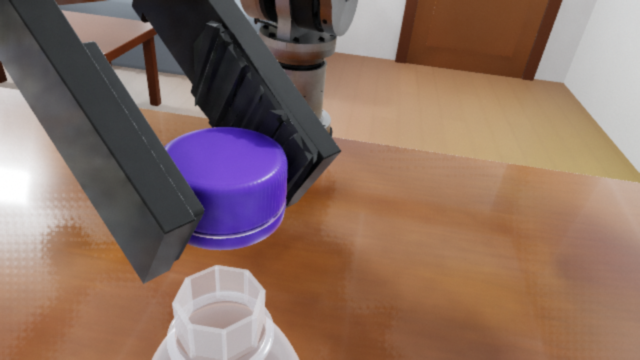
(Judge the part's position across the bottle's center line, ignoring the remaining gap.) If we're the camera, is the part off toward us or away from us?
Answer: away from us
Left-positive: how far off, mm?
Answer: -2 mm
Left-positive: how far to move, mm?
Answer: 2 mm
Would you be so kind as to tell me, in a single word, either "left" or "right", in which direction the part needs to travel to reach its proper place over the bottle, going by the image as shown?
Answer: left
